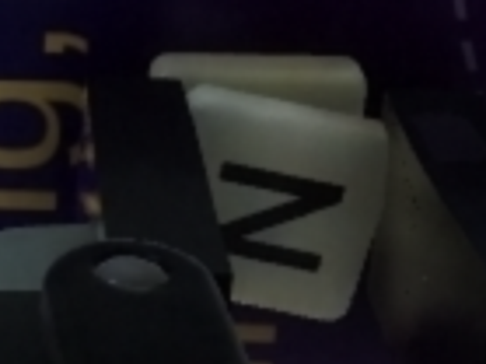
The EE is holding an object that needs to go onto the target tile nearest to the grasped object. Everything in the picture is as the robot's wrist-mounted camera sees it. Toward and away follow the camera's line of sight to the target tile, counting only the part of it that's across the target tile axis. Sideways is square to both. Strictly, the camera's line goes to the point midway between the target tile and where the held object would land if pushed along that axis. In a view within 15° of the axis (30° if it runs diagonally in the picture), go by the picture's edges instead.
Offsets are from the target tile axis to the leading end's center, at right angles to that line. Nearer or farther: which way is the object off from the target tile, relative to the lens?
Farther
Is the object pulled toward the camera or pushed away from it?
pushed
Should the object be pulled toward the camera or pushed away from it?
pulled
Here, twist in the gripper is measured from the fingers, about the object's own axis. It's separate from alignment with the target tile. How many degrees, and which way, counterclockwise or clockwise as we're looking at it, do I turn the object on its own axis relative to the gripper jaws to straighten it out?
11 degrees counterclockwise
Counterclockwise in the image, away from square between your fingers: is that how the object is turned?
No
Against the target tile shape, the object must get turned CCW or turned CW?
CCW
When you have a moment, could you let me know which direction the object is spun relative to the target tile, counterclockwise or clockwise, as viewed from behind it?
Clockwise
